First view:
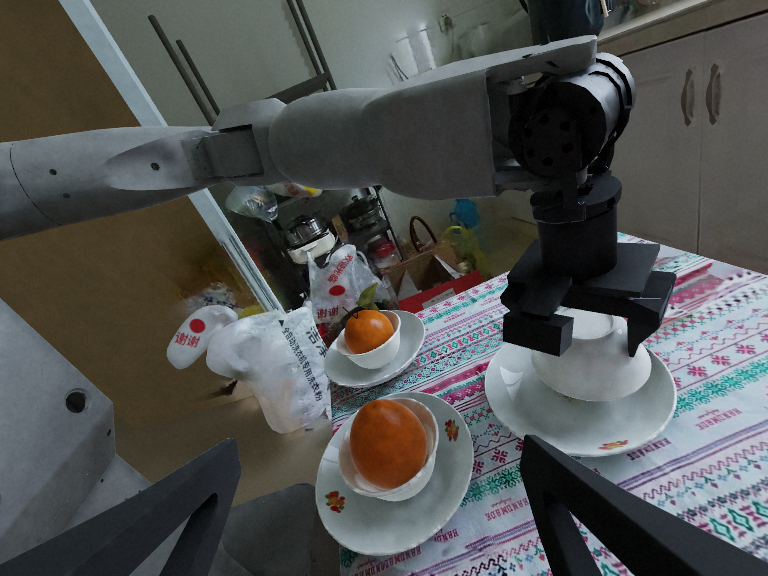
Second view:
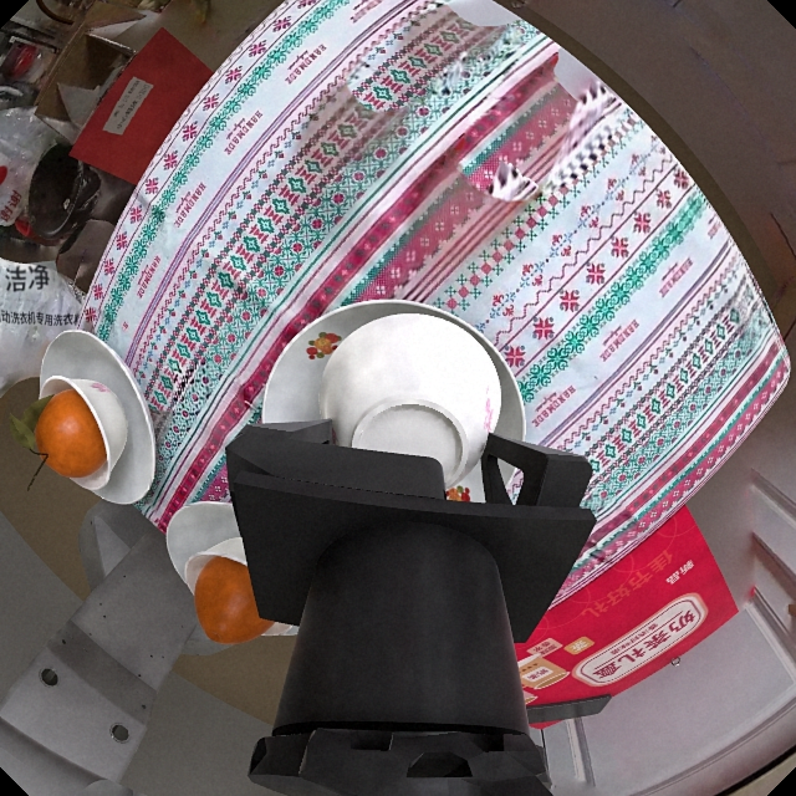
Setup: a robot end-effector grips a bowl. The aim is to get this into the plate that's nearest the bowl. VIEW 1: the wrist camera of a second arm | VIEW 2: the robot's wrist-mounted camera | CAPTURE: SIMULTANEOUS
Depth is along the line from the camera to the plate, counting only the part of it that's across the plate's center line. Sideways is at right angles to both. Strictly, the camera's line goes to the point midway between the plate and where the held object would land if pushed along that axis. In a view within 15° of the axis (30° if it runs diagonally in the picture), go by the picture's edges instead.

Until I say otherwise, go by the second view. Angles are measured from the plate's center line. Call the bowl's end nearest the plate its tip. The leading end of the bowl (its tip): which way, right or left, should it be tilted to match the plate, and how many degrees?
Right, 4°
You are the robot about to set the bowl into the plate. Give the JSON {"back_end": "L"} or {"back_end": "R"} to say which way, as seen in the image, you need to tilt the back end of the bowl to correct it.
{"back_end": "L"}
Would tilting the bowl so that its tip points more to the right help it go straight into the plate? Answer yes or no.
yes
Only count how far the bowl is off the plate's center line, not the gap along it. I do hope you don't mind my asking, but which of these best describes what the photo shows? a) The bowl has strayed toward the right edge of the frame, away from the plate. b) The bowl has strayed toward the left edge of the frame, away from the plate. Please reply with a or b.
a
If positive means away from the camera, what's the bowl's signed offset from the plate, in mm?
-28.9 mm
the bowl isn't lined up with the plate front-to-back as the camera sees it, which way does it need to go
back, away from the camera
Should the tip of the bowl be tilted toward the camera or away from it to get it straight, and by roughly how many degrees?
Away from the camera, 2°
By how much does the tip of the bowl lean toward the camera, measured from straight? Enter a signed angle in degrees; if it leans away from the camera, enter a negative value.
2°
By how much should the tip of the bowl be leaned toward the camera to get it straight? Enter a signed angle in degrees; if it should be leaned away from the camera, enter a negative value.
-2°
